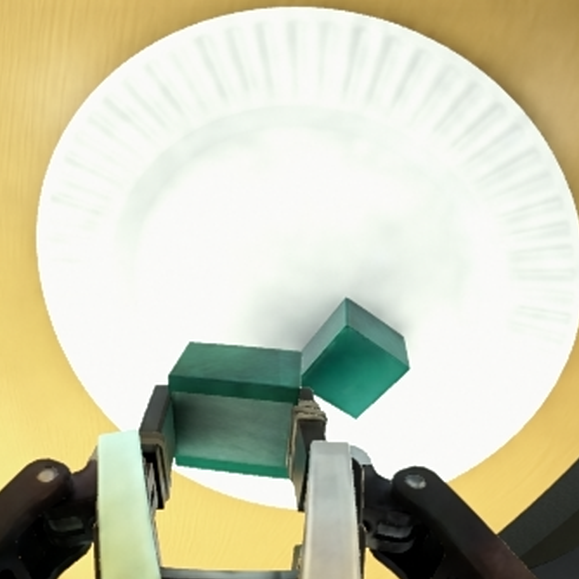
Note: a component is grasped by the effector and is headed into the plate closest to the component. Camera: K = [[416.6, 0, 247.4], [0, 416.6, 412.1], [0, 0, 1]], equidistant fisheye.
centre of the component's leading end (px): (243, 389)
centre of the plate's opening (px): (289, 318)
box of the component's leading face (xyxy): [188, 339, 303, 434]
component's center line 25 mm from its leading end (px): (232, 428)
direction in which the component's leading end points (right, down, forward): [0.14, -0.55, 0.82]
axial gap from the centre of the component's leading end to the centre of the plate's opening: 24.4 mm
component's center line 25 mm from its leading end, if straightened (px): (228, 436)
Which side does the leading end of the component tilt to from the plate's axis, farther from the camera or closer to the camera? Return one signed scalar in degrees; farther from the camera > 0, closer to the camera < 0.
9
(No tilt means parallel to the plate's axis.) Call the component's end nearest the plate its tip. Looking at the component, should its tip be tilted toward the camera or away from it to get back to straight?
toward
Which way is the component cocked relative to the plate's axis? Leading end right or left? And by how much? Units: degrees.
left, 1°
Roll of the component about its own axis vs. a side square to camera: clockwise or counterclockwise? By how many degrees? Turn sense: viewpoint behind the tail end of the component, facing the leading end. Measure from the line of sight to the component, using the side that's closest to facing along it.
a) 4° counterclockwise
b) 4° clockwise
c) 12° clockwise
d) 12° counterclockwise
d
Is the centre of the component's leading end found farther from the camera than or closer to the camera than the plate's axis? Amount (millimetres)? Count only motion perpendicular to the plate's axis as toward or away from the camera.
farther, 20.6 mm
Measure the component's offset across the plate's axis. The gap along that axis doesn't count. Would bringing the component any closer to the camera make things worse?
No
